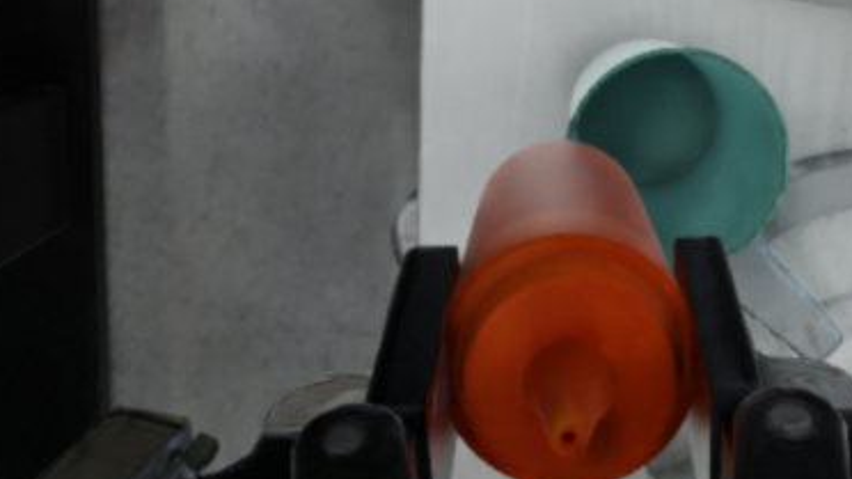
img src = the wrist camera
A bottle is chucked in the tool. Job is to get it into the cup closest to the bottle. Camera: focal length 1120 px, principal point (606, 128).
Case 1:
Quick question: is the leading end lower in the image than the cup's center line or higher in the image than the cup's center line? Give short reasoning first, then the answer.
Leading end at (559, 220), cup at (677, 161)
Gap along the axis ≈ 1.9 mm
Pushed straight in, it lands at (559, 218)
Its miss has a component of 54.5 px down in the image
Scale that way ≈ 4.74 px/mm
Offset = 54.5 / 4.74 = 11.5 mm
=> Lower

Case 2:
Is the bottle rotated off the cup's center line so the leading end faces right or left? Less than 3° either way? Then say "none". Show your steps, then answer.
Leading end at (559, 220)
50 mm back along its center line: (564, 290)
If it were straight, that would be at (568, 296)
The difference has a component of 4.2 px left
At about 6.23 px/mm, that's 4.2 / 6.23 = 0.7 mm
Its rear end leans asin(0.7 / 50) = 1° that way, so its leading end points right
=> none

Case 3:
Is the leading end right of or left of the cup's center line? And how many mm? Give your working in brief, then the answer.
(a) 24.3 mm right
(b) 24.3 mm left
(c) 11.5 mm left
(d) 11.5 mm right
Leading end at (559, 220), cup at (677, 161)
Gap along the axis ≈ 1.9 mm
Pushed straight in, it lands at (559, 218)
Its miss has a component of 117.7 px left
Scale that way ≈ 4.84 px/mm
Offset = 117.7 / 4.84 = 24.3 mm
=> b

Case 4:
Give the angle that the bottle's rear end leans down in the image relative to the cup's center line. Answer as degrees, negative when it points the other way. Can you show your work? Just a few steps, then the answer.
Leading end at (559, 220)
50 mm back along its center line: (564, 290)
If it were straight, that would be at (568, 296)
The difference has a component of 6.6 px up in the image
At about 6.0 px/mm, that's 6.6 / 6.0 = 1.1 mm
Its rear end leans asin(1.1 / 50) = 1° that way, so its leading end points down in the image
=> -1
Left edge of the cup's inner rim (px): (568, 163)
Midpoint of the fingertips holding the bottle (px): (567, 294)
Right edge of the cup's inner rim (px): (785, 160)
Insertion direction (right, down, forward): [-0.07, -0.16, 0.98]
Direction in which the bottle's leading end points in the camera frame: [-0.06, -0.14, 0.99]
